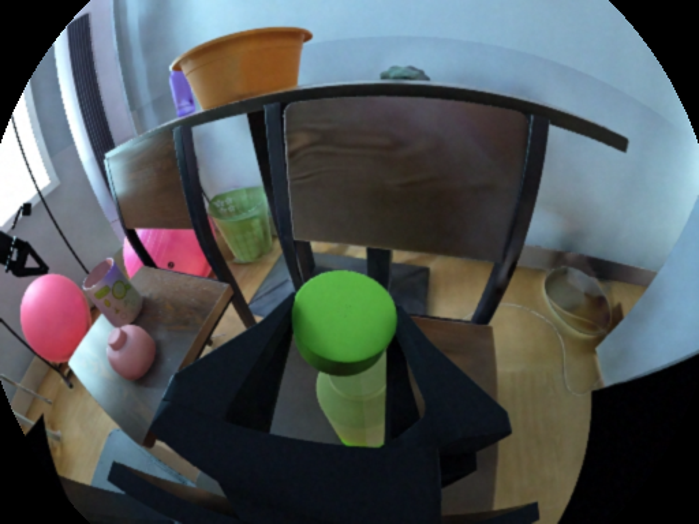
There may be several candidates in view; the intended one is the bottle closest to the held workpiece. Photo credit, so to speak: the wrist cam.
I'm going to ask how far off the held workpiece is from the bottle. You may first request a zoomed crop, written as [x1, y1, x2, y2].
[270, 270, 420, 420]
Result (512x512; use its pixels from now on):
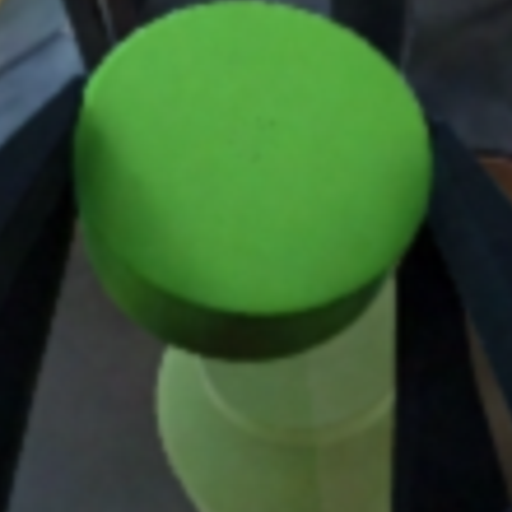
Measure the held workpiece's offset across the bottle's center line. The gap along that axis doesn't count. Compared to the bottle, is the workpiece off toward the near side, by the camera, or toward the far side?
Toward the far side, 2.1 mm.
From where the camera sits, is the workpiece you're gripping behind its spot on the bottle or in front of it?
Behind
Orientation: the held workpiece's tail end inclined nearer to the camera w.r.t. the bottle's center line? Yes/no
yes
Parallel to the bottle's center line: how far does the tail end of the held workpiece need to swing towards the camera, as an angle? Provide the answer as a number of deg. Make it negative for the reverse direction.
-8
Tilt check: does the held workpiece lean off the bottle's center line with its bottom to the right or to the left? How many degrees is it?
left, 10°
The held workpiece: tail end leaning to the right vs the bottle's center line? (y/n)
yes
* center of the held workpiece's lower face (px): (241, 211)
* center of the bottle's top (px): (303, 327)
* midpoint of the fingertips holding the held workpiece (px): (253, 129)
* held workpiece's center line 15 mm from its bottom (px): (250, 164)
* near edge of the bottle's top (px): (319, 429)
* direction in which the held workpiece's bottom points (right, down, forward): [-0.11, 0.66, 0.75]
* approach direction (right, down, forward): [0.07, 0.75, 0.66]
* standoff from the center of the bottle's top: 40.2 mm
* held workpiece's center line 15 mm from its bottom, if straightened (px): (230, 153)
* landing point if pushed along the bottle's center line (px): (262, 323)
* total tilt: 13°
